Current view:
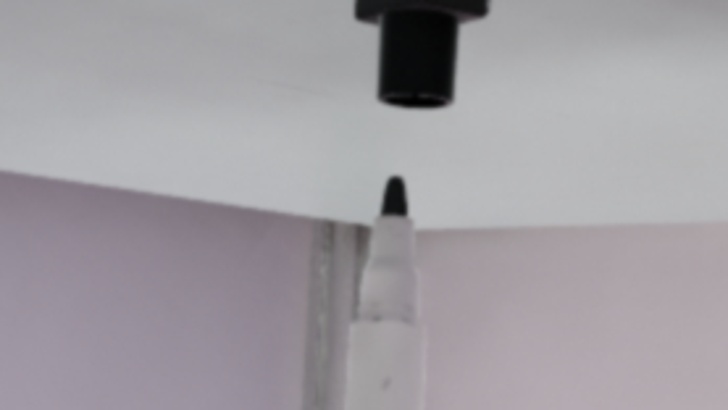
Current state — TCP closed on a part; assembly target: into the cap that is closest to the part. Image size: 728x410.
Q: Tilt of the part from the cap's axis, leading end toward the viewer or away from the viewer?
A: away
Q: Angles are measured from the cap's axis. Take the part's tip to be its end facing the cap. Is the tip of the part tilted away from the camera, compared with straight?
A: Yes
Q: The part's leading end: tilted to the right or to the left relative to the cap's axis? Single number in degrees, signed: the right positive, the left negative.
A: 0.0
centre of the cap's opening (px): [415, 101]
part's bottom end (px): [396, 177]
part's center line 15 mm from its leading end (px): [389, 299]
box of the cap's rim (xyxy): [384, 95, 446, 107]
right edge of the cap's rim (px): [446, 103]
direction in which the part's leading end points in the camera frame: [0.05, -0.99, 0.16]
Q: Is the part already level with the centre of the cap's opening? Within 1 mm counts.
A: no
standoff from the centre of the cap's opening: 9 mm
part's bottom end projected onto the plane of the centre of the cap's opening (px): [399, 104]
